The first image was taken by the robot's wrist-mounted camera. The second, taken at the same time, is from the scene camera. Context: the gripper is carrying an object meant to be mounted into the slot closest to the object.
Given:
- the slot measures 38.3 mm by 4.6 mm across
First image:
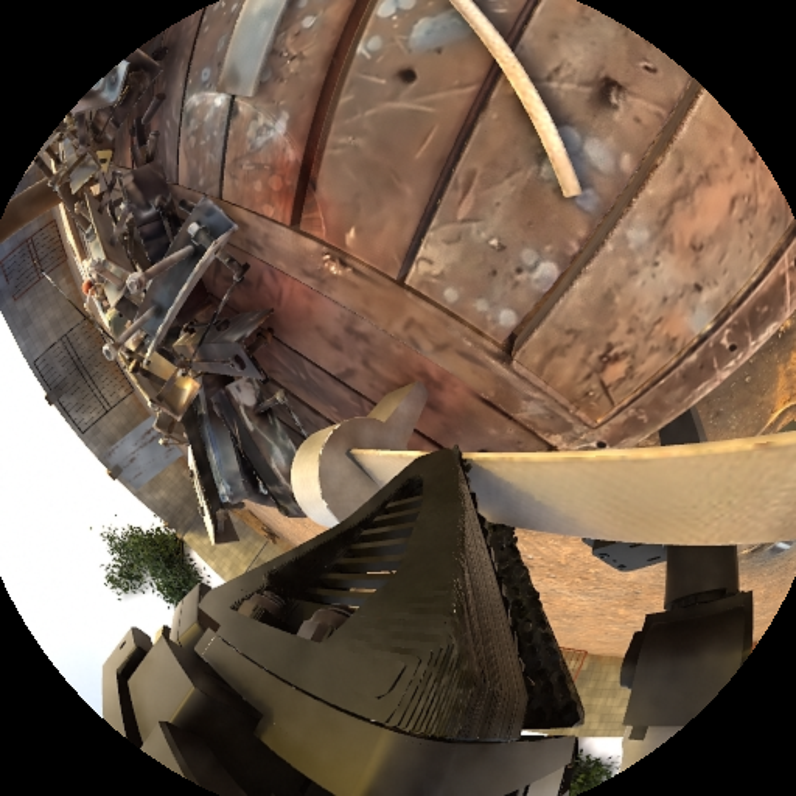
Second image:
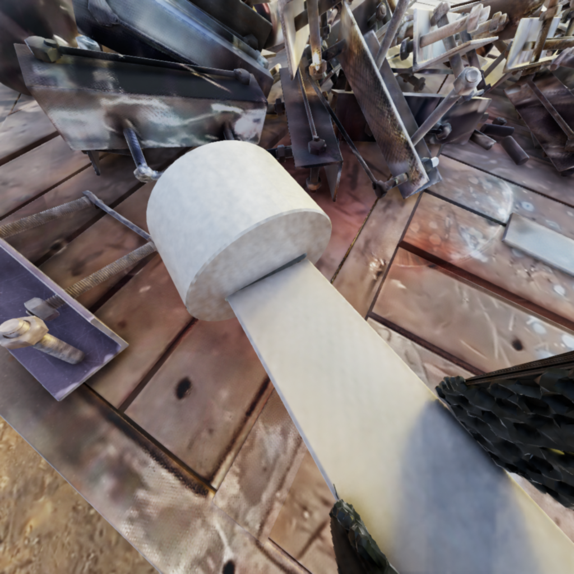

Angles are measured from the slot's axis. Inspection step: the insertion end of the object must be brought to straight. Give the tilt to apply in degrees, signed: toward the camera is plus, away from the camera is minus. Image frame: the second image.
11°
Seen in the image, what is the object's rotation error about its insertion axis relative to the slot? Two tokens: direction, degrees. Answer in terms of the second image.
clockwise 5
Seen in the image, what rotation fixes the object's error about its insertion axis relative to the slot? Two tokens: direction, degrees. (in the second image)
anticlockwise 5
